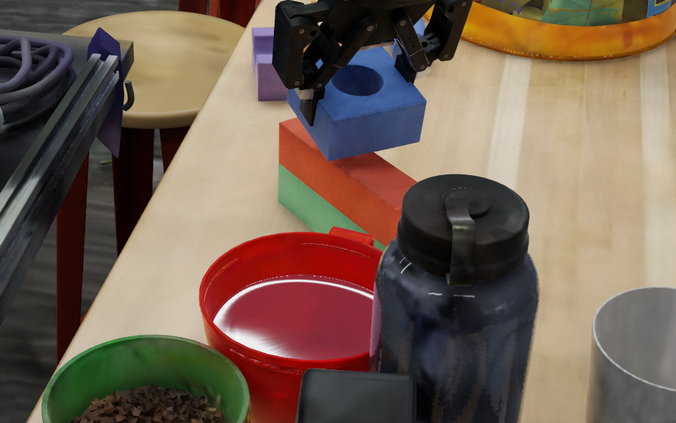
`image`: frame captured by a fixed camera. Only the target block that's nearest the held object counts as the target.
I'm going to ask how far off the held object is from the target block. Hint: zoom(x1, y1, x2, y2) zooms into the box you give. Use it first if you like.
zoom(220, 10, 500, 290)
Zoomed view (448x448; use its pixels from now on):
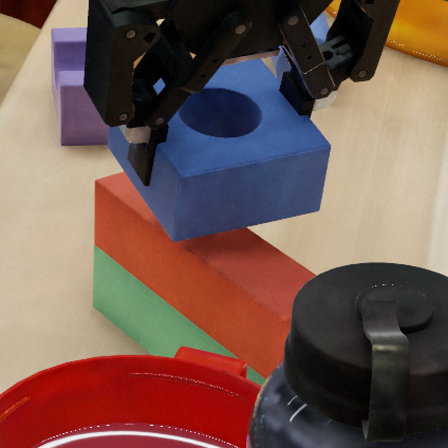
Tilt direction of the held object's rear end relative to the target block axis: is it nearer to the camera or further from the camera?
Nearer
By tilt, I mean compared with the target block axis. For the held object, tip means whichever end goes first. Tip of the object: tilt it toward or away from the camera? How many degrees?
Toward, 8°
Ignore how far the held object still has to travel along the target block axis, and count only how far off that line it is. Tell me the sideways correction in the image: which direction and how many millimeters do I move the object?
Right, 2.9 mm
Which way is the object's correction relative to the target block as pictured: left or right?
Right
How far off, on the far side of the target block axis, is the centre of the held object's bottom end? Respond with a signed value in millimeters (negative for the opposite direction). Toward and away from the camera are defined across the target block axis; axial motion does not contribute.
+4.5
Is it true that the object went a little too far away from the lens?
Yes
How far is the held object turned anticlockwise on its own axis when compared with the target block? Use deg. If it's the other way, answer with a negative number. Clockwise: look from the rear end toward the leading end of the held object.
-11
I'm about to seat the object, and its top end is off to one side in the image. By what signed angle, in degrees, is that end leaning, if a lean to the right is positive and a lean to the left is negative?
4°
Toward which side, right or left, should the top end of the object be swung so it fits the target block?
left
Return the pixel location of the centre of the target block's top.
[215, 235]
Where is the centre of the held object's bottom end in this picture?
[212, 179]
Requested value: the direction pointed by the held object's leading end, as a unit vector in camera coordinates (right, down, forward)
[-0.10, 0.75, 0.65]
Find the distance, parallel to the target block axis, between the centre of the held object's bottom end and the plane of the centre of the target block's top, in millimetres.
27.7 mm
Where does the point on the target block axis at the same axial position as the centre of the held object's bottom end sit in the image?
[218, 184]
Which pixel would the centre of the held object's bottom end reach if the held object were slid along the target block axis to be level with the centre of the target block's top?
[209, 230]
